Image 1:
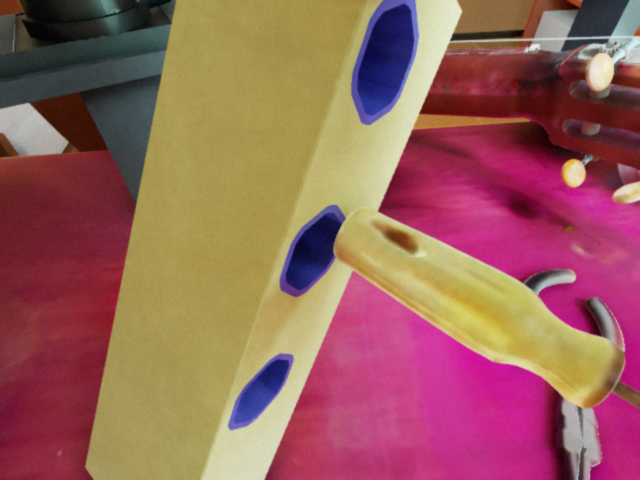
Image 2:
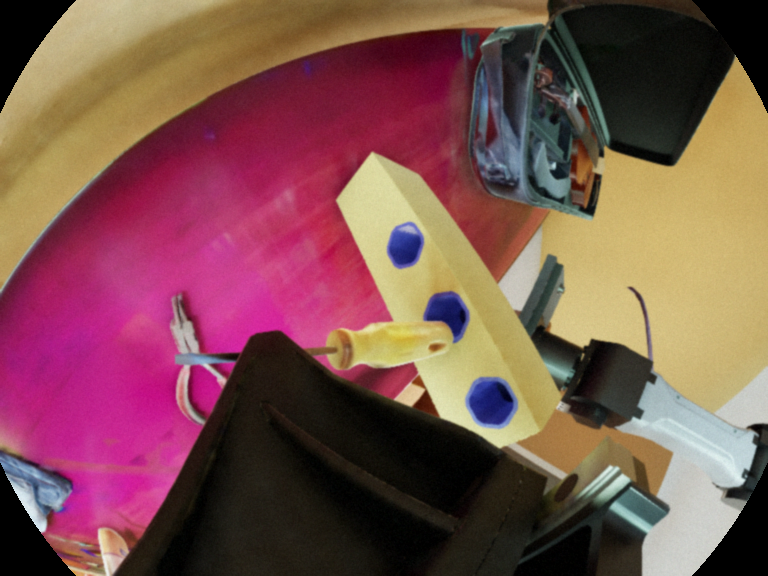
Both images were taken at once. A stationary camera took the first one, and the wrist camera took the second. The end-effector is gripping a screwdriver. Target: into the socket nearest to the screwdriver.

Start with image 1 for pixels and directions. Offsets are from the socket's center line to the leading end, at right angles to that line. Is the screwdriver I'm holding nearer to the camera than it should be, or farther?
It's farther than it should be.
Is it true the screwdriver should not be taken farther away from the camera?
Yes
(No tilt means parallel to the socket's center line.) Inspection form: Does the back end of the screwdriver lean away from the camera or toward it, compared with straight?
The back end leans 2° away from the camera.
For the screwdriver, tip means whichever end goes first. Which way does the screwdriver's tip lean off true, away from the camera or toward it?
Toward
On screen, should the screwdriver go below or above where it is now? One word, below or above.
below
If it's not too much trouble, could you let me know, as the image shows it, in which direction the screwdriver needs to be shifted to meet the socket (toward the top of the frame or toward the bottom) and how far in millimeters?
Toward the bottom of the frame, 10 mm
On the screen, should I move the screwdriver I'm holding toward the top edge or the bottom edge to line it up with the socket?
bottom
